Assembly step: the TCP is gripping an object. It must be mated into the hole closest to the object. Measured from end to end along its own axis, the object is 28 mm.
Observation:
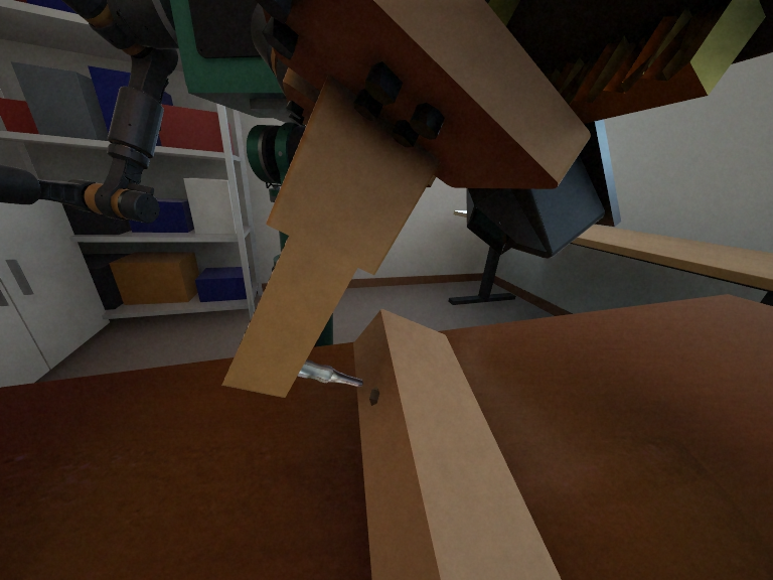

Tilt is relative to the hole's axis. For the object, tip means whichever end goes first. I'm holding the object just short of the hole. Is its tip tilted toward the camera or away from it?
Toward the camera.
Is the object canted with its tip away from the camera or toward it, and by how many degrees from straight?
Tip toward the camera, 3°
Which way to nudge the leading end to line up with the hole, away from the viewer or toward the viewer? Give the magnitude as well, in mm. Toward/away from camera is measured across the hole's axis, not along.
away, 1.5 mm
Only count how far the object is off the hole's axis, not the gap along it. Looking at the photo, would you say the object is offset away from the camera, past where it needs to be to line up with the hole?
No
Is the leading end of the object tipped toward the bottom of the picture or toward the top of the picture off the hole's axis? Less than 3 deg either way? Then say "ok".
ok
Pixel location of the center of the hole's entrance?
(374, 396)
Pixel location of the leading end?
(361, 383)
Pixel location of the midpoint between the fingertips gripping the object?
(262, 365)
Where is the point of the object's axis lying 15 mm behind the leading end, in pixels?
(312, 370)
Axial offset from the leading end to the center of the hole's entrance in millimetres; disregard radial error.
6.0 mm
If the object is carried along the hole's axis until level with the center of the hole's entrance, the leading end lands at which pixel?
(378, 387)
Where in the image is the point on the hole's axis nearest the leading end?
(357, 392)
